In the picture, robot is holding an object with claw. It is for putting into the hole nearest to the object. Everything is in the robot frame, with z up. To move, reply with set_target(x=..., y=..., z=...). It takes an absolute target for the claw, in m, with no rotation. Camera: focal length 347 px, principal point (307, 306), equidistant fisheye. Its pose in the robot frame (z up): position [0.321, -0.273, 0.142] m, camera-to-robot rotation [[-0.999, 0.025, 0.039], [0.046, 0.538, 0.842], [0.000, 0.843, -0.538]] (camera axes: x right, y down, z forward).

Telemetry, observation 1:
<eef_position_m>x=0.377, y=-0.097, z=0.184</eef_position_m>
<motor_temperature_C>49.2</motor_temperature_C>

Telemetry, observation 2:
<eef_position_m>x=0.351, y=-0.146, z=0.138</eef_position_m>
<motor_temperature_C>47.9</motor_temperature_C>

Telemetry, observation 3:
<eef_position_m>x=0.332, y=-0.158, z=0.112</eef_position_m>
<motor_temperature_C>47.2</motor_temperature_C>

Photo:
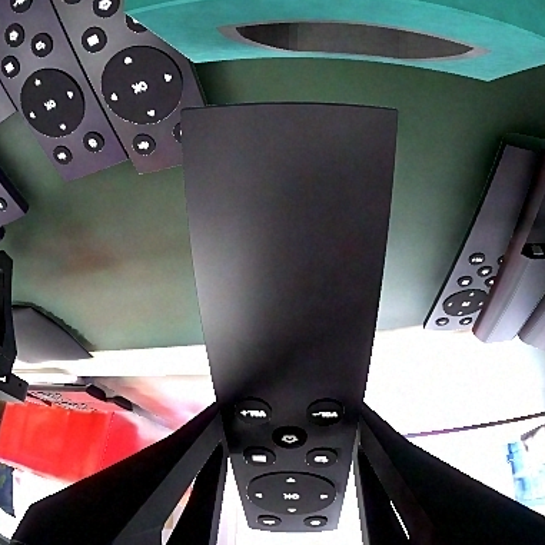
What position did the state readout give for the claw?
x=0.332, y=-0.158, z=0.112
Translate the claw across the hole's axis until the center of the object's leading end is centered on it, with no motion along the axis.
set_target(x=0.319, y=-0.158, z=0.113)
